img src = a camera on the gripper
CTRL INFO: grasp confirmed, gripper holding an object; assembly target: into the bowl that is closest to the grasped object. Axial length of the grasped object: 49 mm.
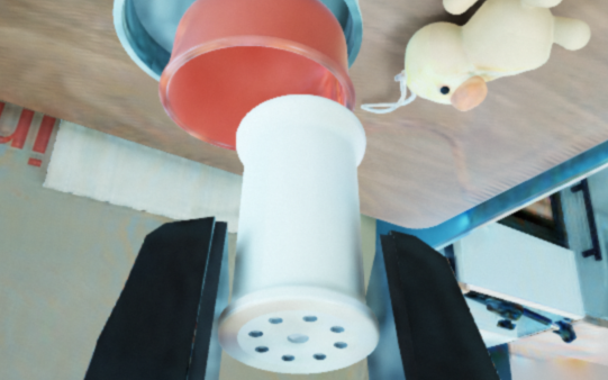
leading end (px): [300, 141]
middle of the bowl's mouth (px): [257, 105]
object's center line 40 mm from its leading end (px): [298, 296]
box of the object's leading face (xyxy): [236, 93, 365, 183]
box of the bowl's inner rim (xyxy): [168, 47, 346, 150]
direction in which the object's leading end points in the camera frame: [0.01, -0.76, 0.65]
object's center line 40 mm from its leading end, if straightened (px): [295, 313]
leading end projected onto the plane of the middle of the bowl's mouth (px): [302, 98]
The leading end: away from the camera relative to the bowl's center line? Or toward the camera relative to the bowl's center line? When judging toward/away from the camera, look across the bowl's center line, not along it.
toward
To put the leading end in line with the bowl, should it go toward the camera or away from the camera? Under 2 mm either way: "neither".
away
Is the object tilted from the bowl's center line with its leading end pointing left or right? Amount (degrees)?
0°
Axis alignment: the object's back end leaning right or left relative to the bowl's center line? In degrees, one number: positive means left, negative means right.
0
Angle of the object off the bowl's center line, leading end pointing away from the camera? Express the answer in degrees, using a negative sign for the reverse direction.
12
